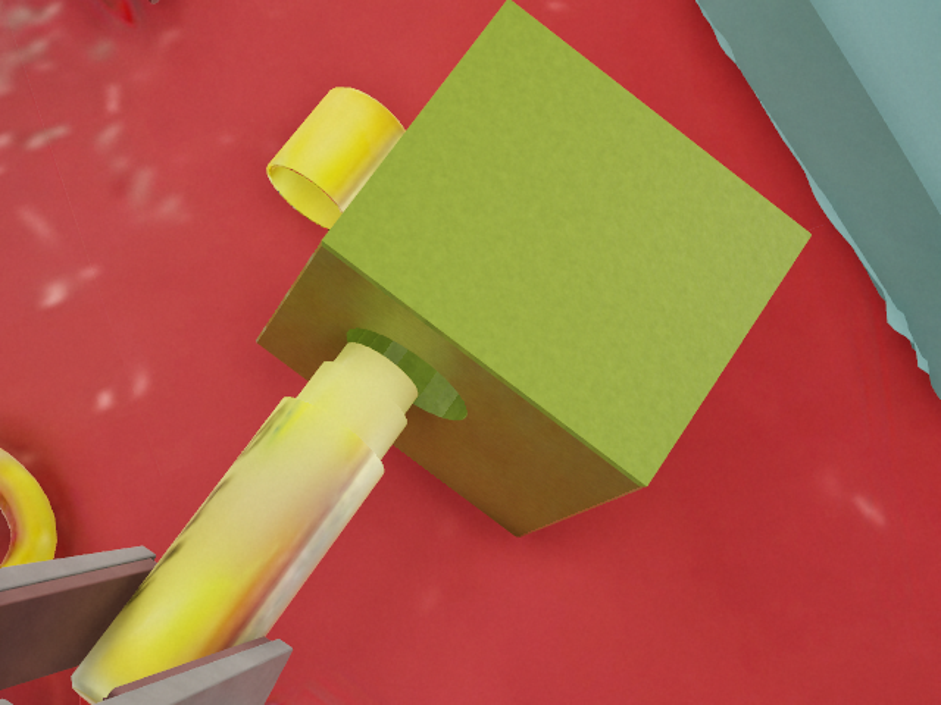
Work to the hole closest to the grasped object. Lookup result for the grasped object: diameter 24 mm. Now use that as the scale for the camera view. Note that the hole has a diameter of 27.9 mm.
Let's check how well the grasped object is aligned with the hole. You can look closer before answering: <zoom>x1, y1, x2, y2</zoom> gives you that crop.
<zoom>40, 125, 620, 705</zoom>
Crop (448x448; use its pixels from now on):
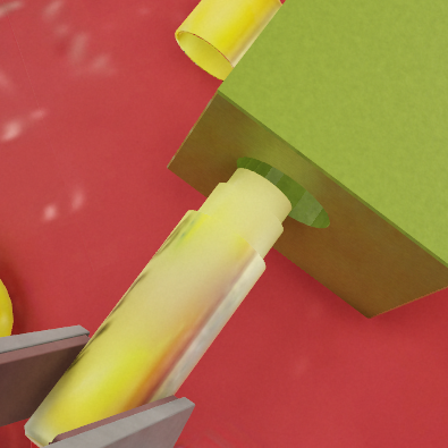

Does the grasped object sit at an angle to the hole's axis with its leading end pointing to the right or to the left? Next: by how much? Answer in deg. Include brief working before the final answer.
Leading end at [263, 189]
50 mm back along its center line: [145, 349]
If it were straight, that would be at [146, 350]
The difference has a component of 1.3 px to the left
At about 4.15 px/mm, that's 1.3 / 4.15 = 0.3 mm
Its rear end leans asin(0.3 / 50) = 0° that way
=> 0 deg

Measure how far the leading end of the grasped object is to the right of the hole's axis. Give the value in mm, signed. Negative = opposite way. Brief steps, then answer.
Leading end at [263, 189], hole at [282, 193]
Gap along the axis ≈ 0.4 mm
Pushed straight in, it lands at [264, 188]
Its miss has a component of 17.2 px to the left
Scale that way ≈ 3.99 px/mm
Offset = 17.2 / 3.99 = 4.3 mm
=> -4.3

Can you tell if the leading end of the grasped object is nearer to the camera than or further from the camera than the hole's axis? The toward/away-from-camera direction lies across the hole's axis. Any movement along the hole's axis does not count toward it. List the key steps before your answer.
Leading end at [263, 189], hole at [282, 193]
Gap along the axis ≈ 0.4 mm
Pushed straight in, it lands at [264, 188]
Its miss has a component of 6.8 px further from the camera
Scale that way ≈ 1.15 px/mm
Offset = 6.8 / 1.15 = 5.9 mm
=> Further

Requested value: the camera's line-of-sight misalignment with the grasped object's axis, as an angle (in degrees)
73

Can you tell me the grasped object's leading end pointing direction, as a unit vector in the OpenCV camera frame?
[0.56, -0.77, 0.33]
